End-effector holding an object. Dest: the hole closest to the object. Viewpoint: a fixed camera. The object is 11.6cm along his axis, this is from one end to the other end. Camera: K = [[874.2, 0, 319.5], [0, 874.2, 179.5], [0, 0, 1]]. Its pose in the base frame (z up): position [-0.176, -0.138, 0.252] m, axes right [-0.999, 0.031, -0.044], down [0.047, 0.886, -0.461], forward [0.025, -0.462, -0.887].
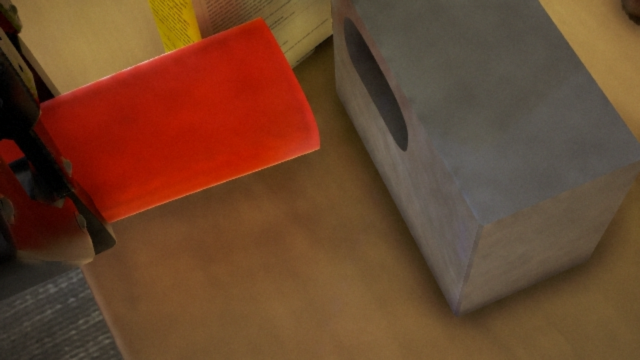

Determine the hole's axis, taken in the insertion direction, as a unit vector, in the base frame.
[-0.93, -0.37, 0.00]

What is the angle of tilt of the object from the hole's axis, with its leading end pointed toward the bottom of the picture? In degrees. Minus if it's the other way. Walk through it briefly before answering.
Leading end at (290, 81)
50 mm back along its center line: (121, 146)
If it were straight, that would be at (121, 145)
The difference has a component of 0.9 px toward the bottom of the picture
At about 3.68 px/mm, that's 0.9 / 3.68 = 0.2 mm
Its rear end leans asin(0.2 / 50) = 0° that way
Answer: 0

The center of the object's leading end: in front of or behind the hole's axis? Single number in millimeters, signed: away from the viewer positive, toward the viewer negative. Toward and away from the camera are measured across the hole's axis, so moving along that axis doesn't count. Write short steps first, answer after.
Leading end at (290, 81), hole at (374, 82)
Gap along the axis ≈ 21.4 mm
Pushed straight in, it lands at (359, 54)
Its miss has a component of 4.7 px away from the viewer
Scale that way ≈ 0.85 px/mm
Offset = 4.7 / 0.85 = 5.5 mm
Answer: +5.5

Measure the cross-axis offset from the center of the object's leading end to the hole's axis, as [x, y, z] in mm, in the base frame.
[-3.8, 9.6, 0.0]

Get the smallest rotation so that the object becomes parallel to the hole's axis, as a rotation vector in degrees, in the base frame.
[0, 0, 0]

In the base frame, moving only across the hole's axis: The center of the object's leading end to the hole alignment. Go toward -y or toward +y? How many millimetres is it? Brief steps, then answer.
Move toward the bottom of the picture ≈ 8.7 mm, along [-0.31, 0.79, -0.53]
Move away from the viewer ≈ -5.5 mm, along [0.19, -0.49, -0.85]
y: 8.7 × 0.79 + -5.5 × -0.49 = 9.6 mm
Answer: +y, 9.6 mm

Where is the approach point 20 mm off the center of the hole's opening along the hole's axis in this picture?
(309, 107)
